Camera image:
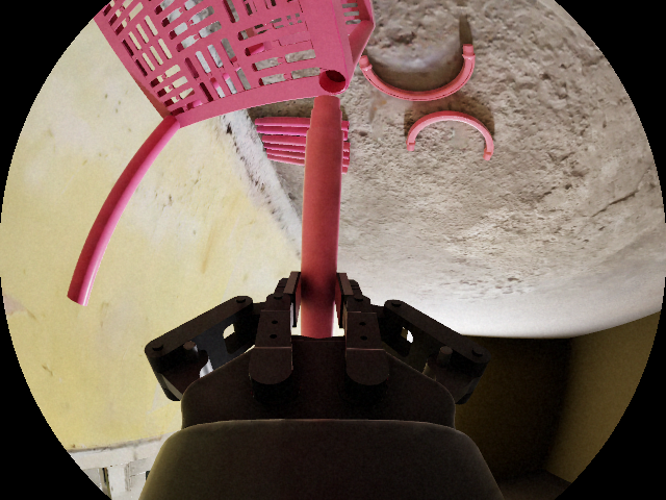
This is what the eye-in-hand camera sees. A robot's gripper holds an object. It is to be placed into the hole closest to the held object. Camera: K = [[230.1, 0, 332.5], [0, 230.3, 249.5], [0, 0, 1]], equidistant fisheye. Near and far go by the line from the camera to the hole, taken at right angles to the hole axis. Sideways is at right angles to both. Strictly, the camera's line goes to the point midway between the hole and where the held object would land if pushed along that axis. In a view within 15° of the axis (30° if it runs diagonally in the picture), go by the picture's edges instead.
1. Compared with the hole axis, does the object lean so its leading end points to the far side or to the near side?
near side

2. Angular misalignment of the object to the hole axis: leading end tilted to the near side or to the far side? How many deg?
30 degrees to the near side

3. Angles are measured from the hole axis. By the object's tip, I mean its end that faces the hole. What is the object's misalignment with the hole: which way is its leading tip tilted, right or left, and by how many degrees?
Left, 20 degrees

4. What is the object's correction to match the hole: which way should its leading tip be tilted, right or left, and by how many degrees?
Right, 20 degrees

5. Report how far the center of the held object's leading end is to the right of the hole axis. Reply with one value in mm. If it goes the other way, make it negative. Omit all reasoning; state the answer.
3.5

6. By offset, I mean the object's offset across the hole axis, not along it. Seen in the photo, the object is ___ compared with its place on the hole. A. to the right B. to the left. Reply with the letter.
A

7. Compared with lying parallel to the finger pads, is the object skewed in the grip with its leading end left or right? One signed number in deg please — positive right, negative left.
0

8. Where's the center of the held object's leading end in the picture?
(327, 100)

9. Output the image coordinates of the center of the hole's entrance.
(332, 81)

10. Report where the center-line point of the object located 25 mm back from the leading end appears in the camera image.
(325, 133)

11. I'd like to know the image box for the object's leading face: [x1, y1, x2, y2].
[314, 94, 340, 105]

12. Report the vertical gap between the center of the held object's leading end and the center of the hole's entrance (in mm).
30.8

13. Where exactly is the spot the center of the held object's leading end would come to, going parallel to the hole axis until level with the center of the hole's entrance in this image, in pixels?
(336, 82)

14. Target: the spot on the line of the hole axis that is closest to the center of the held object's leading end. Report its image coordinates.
(322, 99)

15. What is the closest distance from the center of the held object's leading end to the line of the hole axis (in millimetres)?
3.6
